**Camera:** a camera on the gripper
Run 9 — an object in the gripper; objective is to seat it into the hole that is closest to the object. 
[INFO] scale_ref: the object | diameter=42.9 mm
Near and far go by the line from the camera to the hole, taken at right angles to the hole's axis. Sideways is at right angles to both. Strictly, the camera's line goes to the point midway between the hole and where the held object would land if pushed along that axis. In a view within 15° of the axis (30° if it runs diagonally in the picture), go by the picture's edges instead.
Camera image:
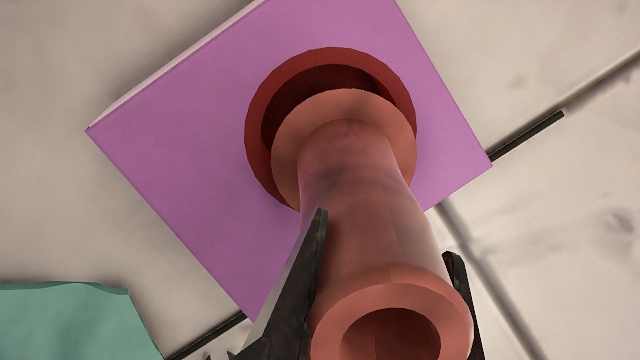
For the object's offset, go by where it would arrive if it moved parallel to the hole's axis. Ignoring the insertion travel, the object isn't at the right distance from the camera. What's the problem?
It's too far from the camera.

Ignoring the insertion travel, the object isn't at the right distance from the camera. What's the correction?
Bring it closer to the camera.

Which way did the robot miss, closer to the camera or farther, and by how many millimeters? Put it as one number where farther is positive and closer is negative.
+5 mm

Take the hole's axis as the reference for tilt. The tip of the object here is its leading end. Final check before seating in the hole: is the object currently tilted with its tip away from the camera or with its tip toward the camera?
It is tilted with its tip 1.9° toward the camera.

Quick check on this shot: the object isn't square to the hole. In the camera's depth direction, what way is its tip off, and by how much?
Toward the camera, 1.9°

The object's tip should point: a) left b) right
a
